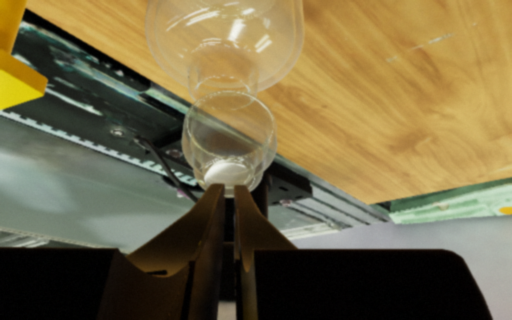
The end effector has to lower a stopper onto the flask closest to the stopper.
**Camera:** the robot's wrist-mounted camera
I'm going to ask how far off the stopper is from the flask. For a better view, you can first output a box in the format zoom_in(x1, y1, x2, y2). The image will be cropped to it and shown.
zoom_in(160, 60, 360, 260)
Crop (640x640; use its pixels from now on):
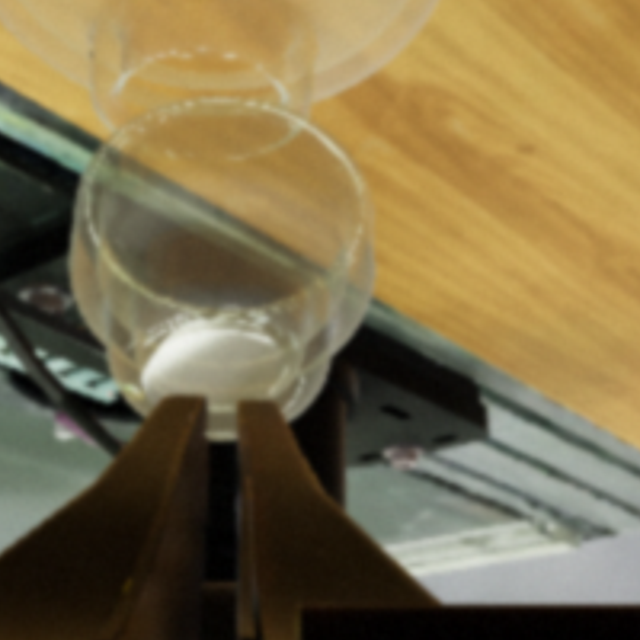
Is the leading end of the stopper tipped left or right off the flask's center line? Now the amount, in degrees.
1° right
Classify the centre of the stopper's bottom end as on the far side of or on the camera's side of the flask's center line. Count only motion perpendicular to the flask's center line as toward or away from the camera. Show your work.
Leading end at (225, 215), flask at (201, 111)
Gap along the axis ≈ 17.1 mm
Pushed straight on, it lands at (229, 106)
Its miss has a component of 7.1 px towards the camera
Scale that way ≈ 4.03 px/mm
Offset = 7.1 / 4.03 = 1.8 mm
Final answer: Camera's side
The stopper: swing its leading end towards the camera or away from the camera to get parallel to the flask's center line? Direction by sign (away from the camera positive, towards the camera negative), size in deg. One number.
-22
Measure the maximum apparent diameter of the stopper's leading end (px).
296
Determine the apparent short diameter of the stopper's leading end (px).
230
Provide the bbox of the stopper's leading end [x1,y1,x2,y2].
[76, 91, 372, 321]
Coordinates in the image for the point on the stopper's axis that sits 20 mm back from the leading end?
(220, 320)
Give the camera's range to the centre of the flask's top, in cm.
17.9 cm
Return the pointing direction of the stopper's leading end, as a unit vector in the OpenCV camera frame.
[-0.02, -0.69, 0.72]
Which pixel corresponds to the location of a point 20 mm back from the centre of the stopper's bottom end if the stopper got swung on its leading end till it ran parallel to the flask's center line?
(220, 355)
